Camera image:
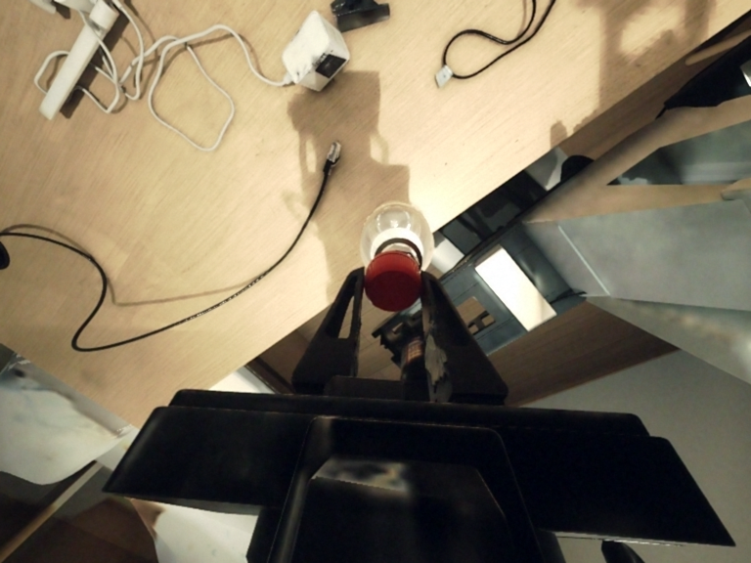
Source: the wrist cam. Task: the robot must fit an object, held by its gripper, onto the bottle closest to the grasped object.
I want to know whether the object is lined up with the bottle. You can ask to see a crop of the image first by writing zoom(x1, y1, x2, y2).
zoom(350, 230, 450, 330)
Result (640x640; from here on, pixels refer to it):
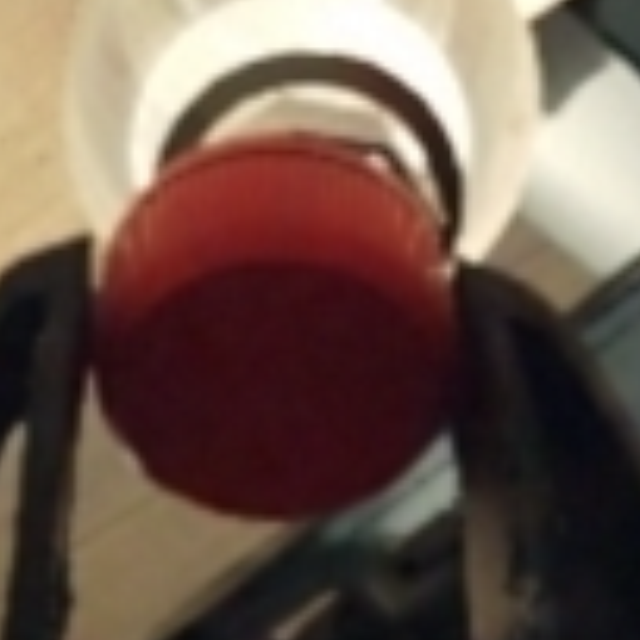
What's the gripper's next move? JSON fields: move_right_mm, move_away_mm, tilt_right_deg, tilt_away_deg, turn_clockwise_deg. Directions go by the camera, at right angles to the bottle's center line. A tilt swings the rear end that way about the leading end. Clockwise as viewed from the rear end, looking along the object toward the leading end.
{"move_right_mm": 3.7, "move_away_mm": -0.3, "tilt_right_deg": 0, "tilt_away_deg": -11, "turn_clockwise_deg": 0}
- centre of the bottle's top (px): [310, 255]
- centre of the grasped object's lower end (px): [271, 285]
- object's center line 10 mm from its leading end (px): [273, 348]
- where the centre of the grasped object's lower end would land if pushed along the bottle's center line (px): [271, 261]
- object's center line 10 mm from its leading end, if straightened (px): [272, 327]
